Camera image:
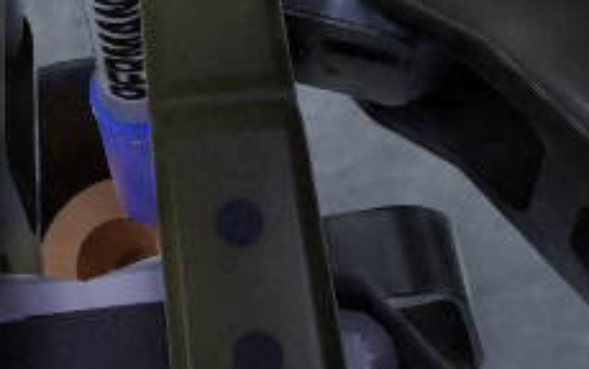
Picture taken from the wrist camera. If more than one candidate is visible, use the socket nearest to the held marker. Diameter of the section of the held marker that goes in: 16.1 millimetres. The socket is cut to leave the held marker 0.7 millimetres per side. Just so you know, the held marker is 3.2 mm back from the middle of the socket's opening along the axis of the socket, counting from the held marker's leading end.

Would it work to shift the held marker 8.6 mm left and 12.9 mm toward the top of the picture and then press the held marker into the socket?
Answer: No. That move goes the wrong way. Tilt the held marker's rear end 10.6° left, pivoting on its leading end. Shift the held marker 8.6 mm left and 12.9 mm toward the bottom of the picture. Then slide it straight in.
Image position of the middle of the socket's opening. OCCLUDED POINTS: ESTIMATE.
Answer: (117, 262)
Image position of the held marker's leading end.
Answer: (154, 188)
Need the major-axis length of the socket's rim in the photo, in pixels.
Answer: 92
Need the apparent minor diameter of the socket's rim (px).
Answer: 80
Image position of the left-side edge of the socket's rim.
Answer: (76, 265)
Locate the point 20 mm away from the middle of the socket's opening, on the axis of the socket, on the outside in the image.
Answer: (88, 229)
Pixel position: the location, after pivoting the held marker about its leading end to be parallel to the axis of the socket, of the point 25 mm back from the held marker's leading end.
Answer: (121, 142)
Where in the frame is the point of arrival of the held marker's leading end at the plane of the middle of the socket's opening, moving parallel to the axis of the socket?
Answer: (158, 193)
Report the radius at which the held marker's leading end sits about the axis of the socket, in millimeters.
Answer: 15.5
